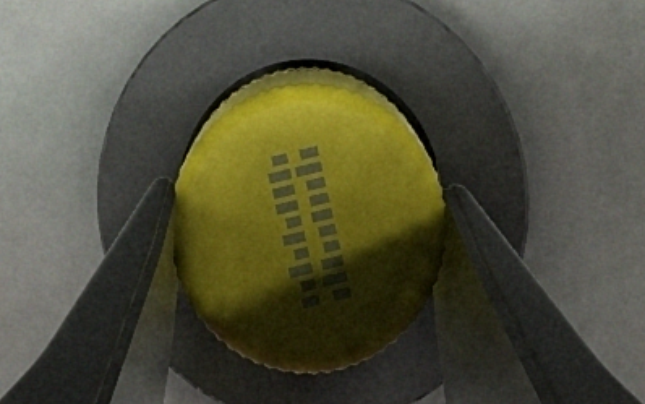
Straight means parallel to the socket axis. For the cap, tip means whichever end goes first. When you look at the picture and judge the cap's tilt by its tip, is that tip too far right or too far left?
The tip is too far left.
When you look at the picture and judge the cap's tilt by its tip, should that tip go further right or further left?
The tip should go further right.
